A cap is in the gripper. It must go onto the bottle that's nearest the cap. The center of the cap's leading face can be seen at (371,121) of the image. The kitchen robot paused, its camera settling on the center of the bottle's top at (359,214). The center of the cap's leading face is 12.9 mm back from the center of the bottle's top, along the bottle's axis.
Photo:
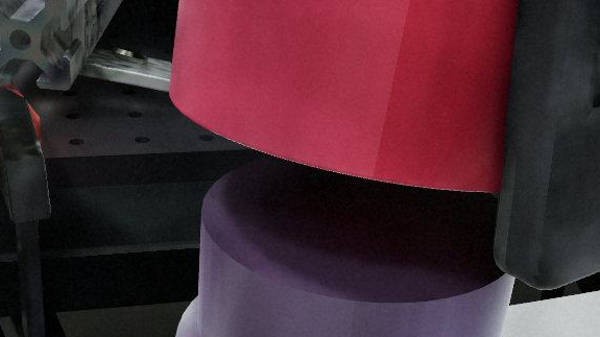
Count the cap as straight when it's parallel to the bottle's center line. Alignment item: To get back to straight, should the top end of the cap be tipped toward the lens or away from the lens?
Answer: The top end should be tipped 9° toward the lens.
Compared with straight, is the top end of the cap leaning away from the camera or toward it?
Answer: Away
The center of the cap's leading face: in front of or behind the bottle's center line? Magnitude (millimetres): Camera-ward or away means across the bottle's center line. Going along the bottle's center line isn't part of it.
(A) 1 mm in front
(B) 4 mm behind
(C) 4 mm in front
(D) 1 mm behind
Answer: D
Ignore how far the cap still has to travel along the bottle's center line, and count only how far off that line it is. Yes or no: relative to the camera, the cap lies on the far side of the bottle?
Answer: Yes
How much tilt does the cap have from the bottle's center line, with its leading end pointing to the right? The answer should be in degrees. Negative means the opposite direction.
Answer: -4
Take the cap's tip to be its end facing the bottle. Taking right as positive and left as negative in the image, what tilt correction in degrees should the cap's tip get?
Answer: 4°
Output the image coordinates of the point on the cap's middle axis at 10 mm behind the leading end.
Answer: (387,43)
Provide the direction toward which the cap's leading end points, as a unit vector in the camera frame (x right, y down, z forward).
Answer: [-0.13, 0.92, 0.36]
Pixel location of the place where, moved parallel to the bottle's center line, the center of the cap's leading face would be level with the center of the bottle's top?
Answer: (359,210)
